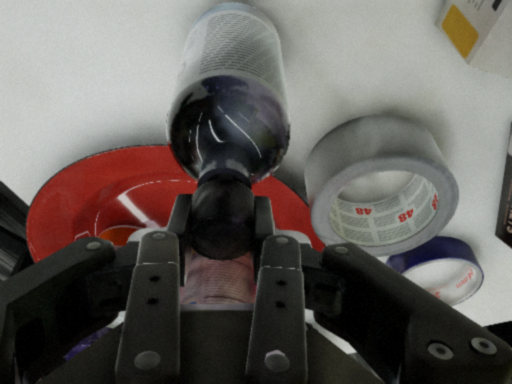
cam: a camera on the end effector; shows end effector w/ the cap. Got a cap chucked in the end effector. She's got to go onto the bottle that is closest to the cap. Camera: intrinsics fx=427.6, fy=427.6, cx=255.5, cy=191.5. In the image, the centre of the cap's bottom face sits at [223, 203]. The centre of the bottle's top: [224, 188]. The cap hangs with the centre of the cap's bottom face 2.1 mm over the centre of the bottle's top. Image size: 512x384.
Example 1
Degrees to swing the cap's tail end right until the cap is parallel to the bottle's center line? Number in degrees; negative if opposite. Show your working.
Leading end at [223, 203]
20 mm back along its center line: [222, 238]
If it were straight, that would be at [221, 239]
The difference has a component of 1.1 px right
At about 2.63 px/mm, that's 1.1 / 2.63 = 0.4 mm
Its tail end leans asin(0.4 / 20) = 1° that way, so its leading end points left
Answer: -1
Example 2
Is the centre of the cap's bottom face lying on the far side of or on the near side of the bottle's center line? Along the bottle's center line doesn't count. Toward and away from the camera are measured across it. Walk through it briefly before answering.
Leading end at [223, 203], bottle at [224, 188]
Gap along the axis ≈ 2.1 mm
Pushed straight on, it lands at [224, 199]
Its miss has a component of 11.0 px to the far side
Scale that way ≈ 1.76 px/mm
Offset = 11.0 / 1.76 = 6.2 mm
Answer: Far side
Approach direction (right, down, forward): [-0.01, -0.68, 0.74]
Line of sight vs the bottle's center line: 42°
